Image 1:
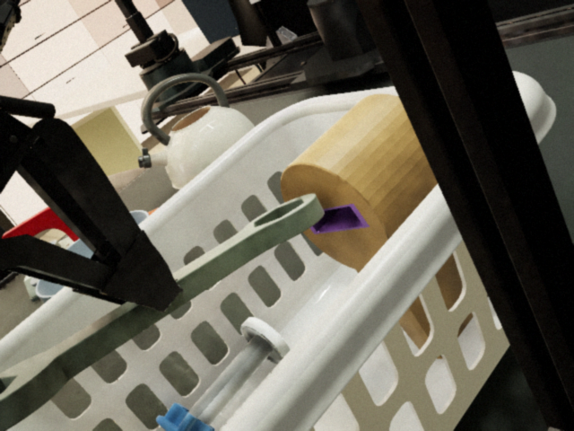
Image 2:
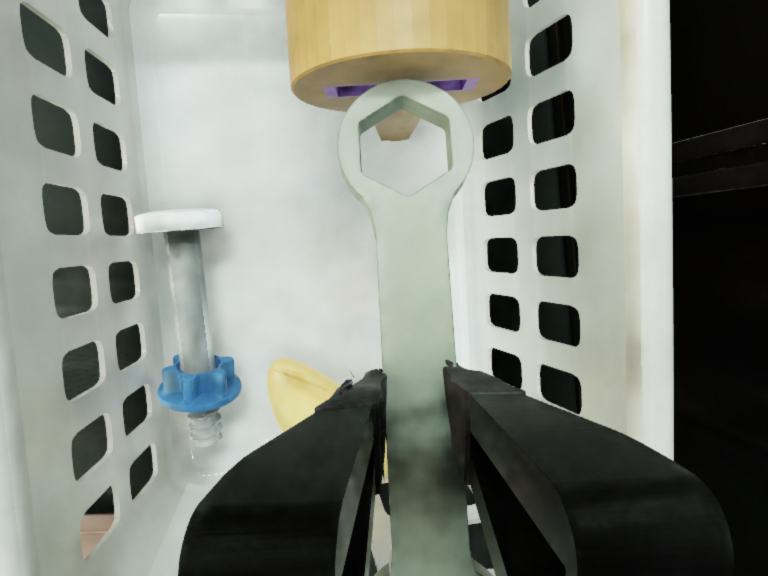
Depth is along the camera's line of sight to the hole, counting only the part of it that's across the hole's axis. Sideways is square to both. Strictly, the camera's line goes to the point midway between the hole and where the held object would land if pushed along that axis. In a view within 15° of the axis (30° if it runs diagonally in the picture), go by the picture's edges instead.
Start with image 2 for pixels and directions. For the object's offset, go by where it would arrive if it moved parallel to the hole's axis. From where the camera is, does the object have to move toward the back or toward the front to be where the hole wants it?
back
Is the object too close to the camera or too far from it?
Too close
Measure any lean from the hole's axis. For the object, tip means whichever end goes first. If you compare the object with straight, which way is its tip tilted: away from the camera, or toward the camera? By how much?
Away from the camera, 11 degrees
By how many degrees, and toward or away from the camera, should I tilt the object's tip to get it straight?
11 degrees, toward the camera.
